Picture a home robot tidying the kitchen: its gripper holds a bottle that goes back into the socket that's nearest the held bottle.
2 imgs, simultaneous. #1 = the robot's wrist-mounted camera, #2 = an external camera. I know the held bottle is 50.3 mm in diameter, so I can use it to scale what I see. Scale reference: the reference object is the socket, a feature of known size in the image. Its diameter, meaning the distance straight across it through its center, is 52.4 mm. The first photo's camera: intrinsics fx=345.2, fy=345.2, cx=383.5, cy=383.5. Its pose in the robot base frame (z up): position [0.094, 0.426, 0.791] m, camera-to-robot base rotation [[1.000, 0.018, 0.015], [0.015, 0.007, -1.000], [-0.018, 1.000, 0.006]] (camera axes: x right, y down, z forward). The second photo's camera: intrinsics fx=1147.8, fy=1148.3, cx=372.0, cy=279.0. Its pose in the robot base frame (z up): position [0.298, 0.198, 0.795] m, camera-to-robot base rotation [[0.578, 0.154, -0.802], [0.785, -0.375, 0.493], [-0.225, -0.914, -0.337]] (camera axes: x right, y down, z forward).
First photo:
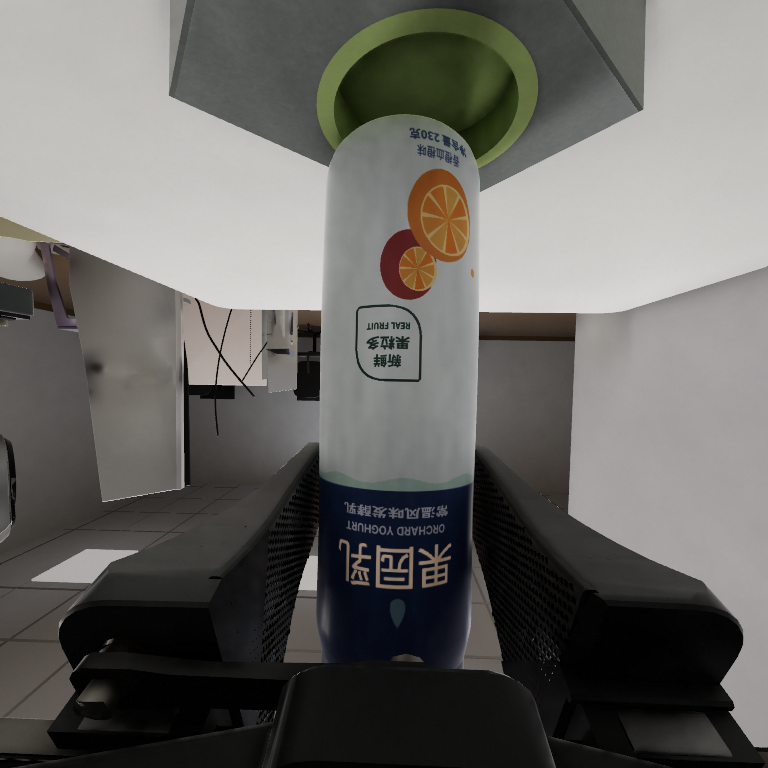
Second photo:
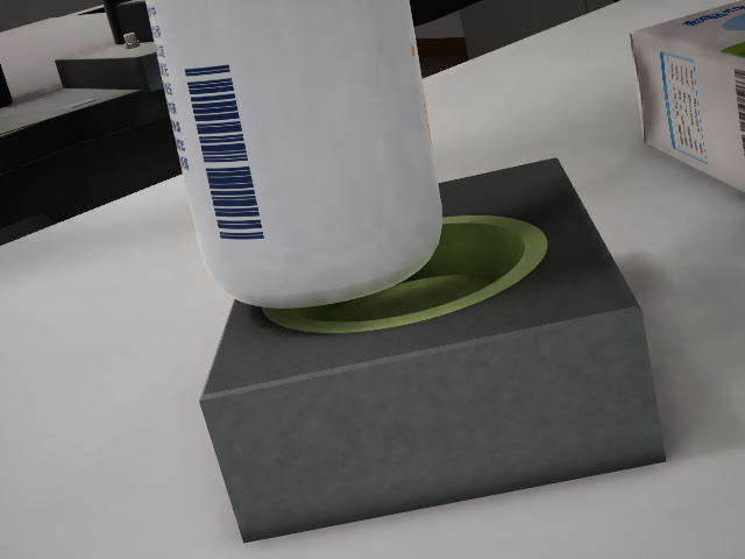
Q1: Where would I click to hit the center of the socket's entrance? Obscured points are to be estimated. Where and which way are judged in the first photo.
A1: [423, 121]
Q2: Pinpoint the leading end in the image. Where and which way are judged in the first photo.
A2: [402, 164]
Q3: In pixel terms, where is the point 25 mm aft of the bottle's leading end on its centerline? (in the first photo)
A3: [401, 236]
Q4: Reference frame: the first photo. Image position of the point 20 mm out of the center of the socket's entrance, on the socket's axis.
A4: [422, 189]
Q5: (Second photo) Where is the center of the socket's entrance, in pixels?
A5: [402, 268]
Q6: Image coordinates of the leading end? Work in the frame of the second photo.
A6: [330, 275]
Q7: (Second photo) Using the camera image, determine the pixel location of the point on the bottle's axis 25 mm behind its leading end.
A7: [308, 158]
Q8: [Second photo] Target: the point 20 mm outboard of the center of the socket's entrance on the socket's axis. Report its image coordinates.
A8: [381, 179]
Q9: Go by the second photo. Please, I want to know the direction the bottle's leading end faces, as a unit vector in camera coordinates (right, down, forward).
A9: [0.17, 0.94, 0.29]
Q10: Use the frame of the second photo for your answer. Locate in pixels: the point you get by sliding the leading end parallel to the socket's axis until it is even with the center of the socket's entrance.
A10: [334, 290]
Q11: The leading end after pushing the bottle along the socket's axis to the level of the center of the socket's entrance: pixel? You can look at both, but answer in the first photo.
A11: [402, 153]
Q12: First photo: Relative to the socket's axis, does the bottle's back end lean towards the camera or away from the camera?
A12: Towards
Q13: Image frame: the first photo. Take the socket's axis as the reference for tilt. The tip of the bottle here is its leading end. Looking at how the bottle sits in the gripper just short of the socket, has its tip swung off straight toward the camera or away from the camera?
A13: Its tip has swung 5° away from the camera.
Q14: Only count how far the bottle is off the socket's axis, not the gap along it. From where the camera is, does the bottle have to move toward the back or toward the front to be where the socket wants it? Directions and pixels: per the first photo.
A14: front
